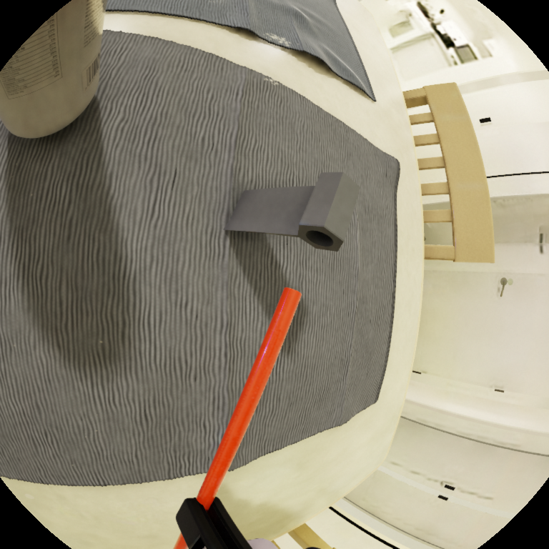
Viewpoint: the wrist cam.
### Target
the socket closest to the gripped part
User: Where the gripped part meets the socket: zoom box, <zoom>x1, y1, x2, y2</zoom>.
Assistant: <zoom>220, 200, 390, 370</zoom>
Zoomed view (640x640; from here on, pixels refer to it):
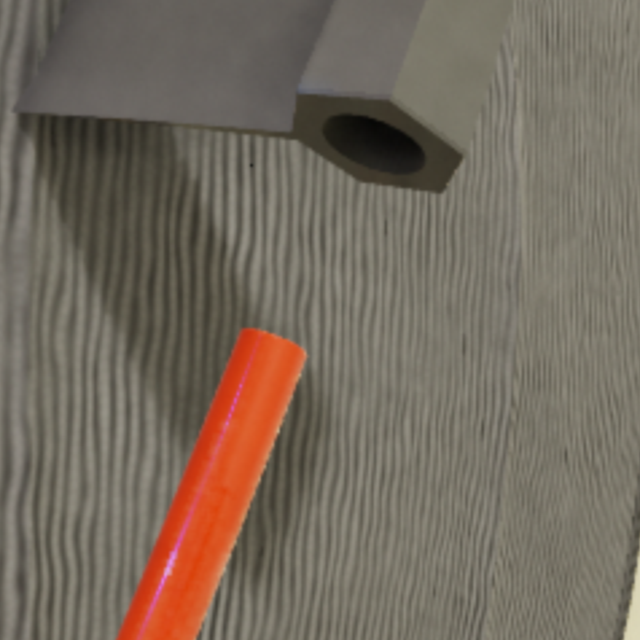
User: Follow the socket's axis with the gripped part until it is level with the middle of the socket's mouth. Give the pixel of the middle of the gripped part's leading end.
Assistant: (359, 124)
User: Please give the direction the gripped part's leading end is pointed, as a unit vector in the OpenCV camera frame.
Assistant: [0.37, -0.90, 0.25]
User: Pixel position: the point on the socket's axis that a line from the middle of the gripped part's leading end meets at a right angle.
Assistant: (291, 357)
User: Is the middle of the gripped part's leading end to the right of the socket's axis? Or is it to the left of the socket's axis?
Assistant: left
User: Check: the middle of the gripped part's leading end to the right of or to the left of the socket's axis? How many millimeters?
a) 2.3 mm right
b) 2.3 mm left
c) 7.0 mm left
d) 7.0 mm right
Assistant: b
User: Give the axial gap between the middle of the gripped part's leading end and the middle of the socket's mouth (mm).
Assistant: 26.9
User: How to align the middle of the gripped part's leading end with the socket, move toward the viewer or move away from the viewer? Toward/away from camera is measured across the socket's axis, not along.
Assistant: away
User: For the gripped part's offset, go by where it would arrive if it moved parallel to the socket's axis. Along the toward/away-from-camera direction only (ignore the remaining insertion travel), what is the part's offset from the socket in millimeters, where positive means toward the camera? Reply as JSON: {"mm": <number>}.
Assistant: {"mm": 3.8}
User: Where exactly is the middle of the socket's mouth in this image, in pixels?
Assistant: (373, 145)
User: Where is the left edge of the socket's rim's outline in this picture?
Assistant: (321, 125)
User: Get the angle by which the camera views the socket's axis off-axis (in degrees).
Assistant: 64
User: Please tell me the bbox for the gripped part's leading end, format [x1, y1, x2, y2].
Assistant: [240, 327, 307, 356]
